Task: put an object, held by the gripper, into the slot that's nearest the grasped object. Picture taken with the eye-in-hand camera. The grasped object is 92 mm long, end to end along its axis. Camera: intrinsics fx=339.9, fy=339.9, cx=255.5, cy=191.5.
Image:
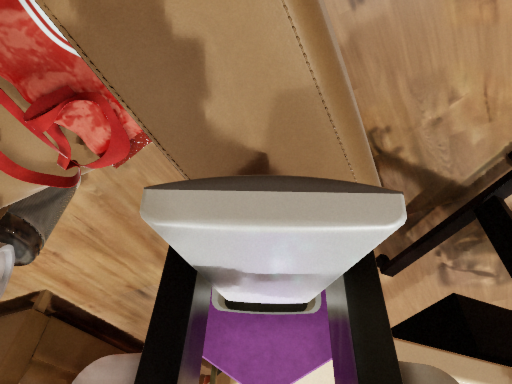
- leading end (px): (267, 292)
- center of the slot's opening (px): (266, 294)
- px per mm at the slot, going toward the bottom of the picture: 2.7
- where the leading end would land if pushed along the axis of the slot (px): (267, 293)
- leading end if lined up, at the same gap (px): (266, 293)

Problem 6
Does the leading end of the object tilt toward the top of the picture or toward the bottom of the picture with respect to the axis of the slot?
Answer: down

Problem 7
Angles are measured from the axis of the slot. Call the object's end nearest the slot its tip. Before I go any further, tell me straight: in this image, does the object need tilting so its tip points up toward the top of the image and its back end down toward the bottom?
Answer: Yes

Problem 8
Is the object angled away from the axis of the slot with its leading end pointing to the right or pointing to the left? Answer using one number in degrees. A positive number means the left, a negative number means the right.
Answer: 0
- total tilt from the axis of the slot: 3°
